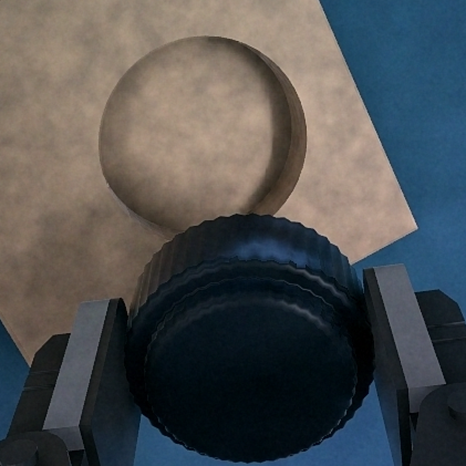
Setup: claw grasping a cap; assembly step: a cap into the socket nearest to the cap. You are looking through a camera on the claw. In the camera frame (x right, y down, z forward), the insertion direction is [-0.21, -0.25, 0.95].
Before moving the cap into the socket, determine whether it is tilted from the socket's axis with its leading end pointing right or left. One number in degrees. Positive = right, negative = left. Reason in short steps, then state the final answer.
Leading end at (248, 315)
20 mm back along its center line: (249, 385)
If it were straight, that would be at (276, 358)
The difference has a component of 24.6 px left
At about 6.18 px/mm, that's 24.6 / 6.18 = 4.0 mm
Its tail end leans asin(4.0 / 20) = 12° that way, so its leading end points right
So: 12
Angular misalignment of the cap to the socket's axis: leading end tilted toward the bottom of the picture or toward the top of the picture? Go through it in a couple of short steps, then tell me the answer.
Leading end at (248, 315)
20 mm back along its center line: (249, 385)
If it were straight, that would be at (276, 358)
The difference has a component of 27.8 px toward the bottom of the picture
At about 5.88 px/mm, that's 27.8 / 5.88 = 4.7 mm
Its tail end leans asin(4.7 / 20) = 14° that way, so its leading end points toward the top of the picture
So: up
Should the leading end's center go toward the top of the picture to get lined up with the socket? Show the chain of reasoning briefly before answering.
Leading end at (248, 315), socket at (205, 143)
Gap along the axis ≈ 32.9 mm
Pushed straight in, it lands at (213, 263)
Its miss has a component of 120.2 px toward the bottom of the picture
Scale that way ≈ 4.74 px/mm
Offset = 120.2 / 4.74 = 25.4 mm
So: yes
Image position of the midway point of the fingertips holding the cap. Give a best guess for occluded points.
(249, 345)
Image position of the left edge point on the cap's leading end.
(130, 311)
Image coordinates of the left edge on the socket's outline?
(98, 147)
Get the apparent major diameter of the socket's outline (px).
212
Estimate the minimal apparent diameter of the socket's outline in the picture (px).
205
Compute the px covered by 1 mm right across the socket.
4.9
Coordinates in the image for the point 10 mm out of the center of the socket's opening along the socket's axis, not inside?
(214, 152)
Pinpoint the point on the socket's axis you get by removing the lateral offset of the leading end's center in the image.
(239, 175)
